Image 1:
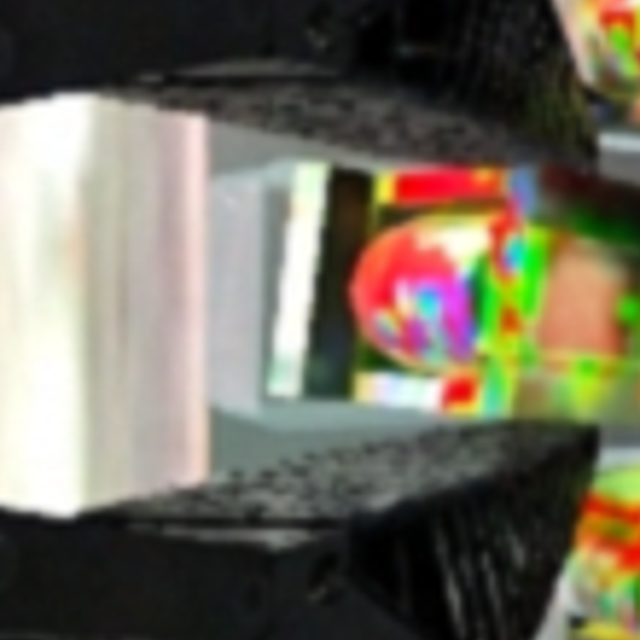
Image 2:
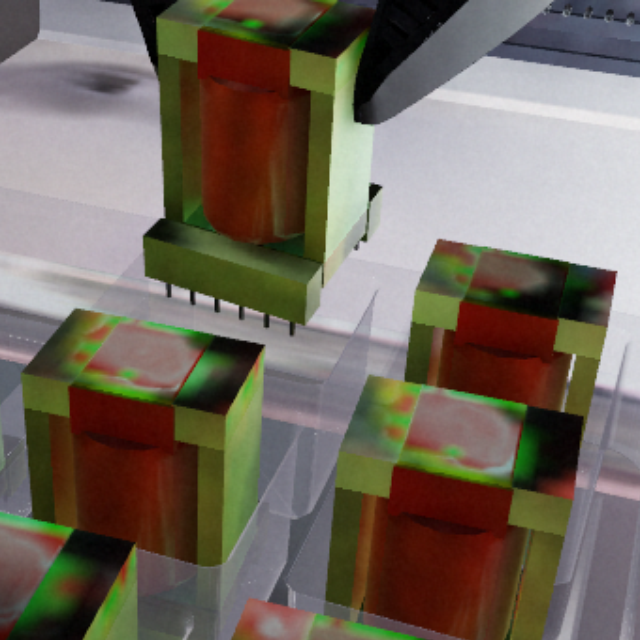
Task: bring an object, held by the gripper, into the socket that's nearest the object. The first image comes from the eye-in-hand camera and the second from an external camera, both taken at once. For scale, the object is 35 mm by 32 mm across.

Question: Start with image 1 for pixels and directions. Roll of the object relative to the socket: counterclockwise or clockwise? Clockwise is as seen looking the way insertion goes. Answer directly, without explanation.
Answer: clockwise

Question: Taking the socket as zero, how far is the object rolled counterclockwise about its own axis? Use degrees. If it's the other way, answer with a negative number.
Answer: -6
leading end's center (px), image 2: [265, 272]
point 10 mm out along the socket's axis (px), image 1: [430, 299]
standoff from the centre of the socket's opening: 5.6 mm
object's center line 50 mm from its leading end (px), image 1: [584, 298]
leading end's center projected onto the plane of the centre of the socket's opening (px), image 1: [373, 294]

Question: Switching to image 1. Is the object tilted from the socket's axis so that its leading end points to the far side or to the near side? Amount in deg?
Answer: near side, 6°

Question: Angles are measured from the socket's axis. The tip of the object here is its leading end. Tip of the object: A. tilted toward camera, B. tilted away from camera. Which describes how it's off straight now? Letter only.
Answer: A
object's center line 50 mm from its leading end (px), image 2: [270, 25]

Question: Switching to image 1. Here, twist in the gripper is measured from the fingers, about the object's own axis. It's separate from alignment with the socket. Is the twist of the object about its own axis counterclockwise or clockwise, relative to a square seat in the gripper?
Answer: clockwise
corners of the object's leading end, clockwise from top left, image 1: [292, 191], [492, 226], [473, 388], [269, 372]
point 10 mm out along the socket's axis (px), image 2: [255, 261]

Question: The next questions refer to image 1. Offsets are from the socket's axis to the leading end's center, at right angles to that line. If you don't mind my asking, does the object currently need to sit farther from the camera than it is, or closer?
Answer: farther
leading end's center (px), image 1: [387, 294]

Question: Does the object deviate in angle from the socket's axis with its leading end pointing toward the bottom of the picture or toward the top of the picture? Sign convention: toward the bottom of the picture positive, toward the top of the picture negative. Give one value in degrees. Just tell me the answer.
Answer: 1
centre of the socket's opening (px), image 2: [253, 307]
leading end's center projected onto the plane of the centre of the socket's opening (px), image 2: [264, 297]
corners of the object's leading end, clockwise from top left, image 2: [241, 214], [359, 248], [293, 337], [166, 297]
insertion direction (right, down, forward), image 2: [-0.04, 0.84, 0.54]
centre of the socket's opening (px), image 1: [403, 298]
